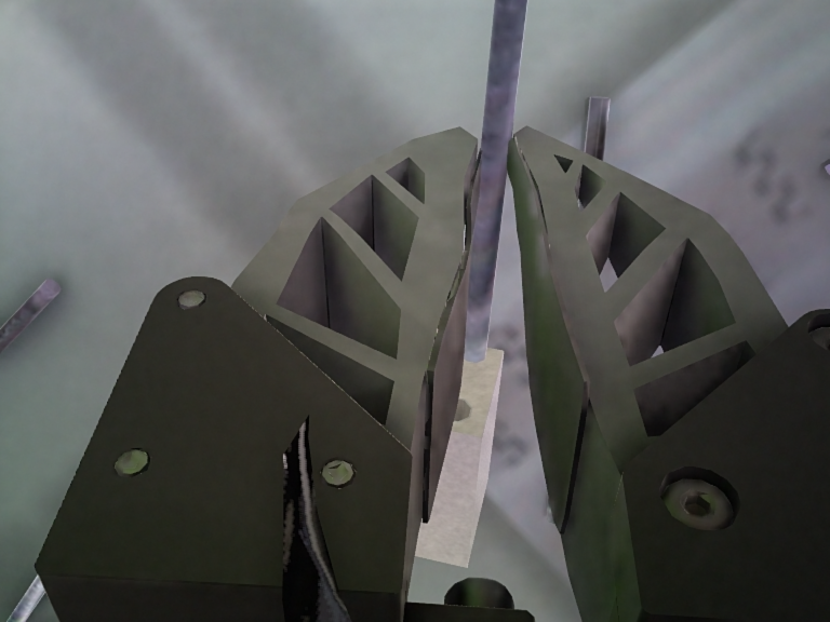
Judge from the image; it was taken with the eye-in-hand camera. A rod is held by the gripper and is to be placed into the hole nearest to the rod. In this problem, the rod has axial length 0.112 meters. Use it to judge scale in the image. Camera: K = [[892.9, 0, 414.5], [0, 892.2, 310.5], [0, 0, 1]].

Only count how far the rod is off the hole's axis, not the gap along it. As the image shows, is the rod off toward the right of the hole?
Yes

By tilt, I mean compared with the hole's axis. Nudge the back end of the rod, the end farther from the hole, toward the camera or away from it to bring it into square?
Toward the camera

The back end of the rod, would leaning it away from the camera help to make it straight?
No

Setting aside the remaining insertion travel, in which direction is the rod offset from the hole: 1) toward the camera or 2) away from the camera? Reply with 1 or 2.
1

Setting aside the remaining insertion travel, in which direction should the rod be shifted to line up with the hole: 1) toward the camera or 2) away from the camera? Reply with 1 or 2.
2
